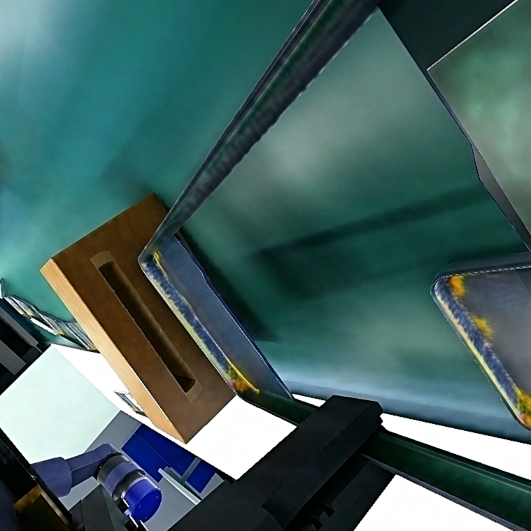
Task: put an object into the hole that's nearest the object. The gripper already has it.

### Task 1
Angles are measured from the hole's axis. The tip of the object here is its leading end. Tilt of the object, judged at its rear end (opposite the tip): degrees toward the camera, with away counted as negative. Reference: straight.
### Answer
13°
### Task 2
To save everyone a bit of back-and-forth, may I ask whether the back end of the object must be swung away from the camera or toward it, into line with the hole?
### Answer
Away
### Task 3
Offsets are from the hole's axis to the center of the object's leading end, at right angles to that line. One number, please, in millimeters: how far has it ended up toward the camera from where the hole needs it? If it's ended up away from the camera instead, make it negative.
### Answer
-10 mm
